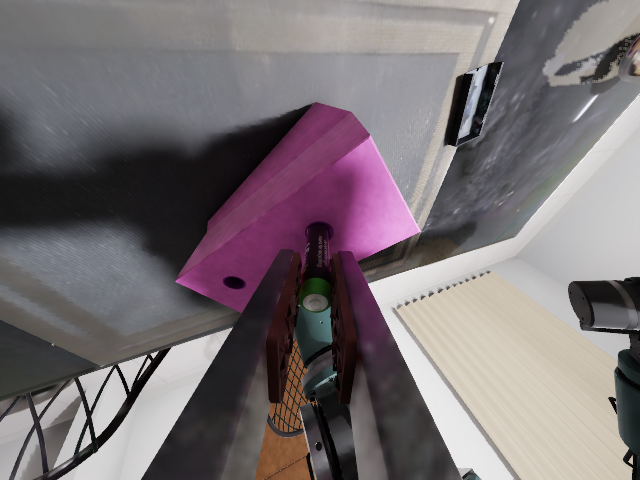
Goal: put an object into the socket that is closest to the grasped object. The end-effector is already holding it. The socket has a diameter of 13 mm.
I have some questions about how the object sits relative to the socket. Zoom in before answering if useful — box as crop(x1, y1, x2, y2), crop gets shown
crop(260, 200, 390, 330)
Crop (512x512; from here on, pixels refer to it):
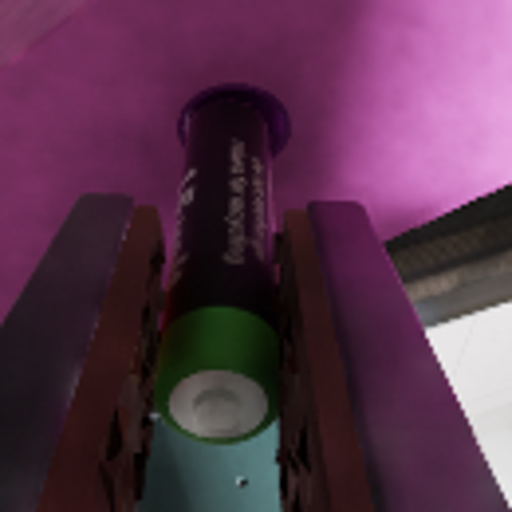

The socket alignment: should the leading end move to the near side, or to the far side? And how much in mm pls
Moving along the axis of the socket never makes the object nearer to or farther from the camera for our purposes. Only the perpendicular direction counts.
far side, 1.7 mm

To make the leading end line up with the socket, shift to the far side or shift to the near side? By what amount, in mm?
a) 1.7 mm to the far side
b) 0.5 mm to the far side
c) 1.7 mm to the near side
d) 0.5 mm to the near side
a

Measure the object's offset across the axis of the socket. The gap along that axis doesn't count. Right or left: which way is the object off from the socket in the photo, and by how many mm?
Left, 0.9 mm

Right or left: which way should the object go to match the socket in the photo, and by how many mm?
Right, 0.9 mm

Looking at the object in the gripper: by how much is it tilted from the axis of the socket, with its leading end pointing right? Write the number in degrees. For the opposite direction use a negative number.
1

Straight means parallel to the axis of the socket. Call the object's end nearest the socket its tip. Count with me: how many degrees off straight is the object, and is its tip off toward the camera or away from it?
11 degrees, away from the camera.

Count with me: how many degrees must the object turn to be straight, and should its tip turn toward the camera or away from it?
11 degrees, toward the camera.
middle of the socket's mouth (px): (234, 129)
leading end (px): (227, 134)
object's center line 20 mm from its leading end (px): (224, 228)
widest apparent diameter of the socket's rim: 99 px
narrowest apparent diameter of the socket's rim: 77 px
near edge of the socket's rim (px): (233, 89)
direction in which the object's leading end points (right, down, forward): [0.01, -0.51, 0.86]
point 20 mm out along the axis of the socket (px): (236, 244)
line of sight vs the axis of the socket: 39°
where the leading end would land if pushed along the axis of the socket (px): (227, 119)
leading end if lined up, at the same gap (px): (234, 144)
